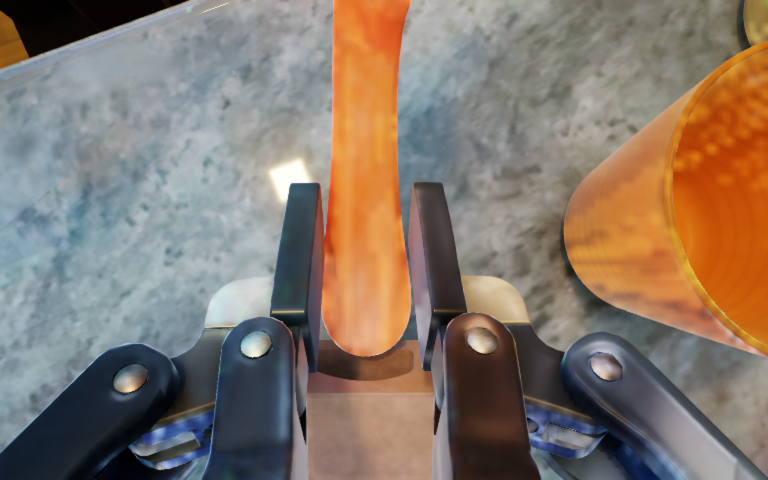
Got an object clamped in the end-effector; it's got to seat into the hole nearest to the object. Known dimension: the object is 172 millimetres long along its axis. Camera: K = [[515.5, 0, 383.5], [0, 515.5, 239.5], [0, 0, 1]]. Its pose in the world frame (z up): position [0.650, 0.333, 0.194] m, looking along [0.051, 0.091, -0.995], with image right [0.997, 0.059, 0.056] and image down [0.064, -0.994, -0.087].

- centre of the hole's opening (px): (363, 364)
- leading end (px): (364, 348)
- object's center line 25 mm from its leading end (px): (366, 281)
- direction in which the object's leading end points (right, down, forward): [-0.04, 0.81, 0.59]
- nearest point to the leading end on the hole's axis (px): (363, 352)
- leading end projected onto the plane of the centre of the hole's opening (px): (364, 360)
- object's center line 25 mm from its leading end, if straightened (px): (366, 273)
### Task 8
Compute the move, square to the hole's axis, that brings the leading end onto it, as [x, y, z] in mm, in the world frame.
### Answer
[-0.2, -1.0, 1.6]
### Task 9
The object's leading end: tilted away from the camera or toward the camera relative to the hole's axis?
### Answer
away
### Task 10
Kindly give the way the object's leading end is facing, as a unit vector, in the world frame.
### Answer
[0.04, -0.75, -0.66]
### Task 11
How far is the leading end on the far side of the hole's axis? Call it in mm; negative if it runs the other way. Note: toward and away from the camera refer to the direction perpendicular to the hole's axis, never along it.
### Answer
+1.9
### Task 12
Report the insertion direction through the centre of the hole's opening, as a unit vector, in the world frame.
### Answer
[0.05, -0.85, -0.53]
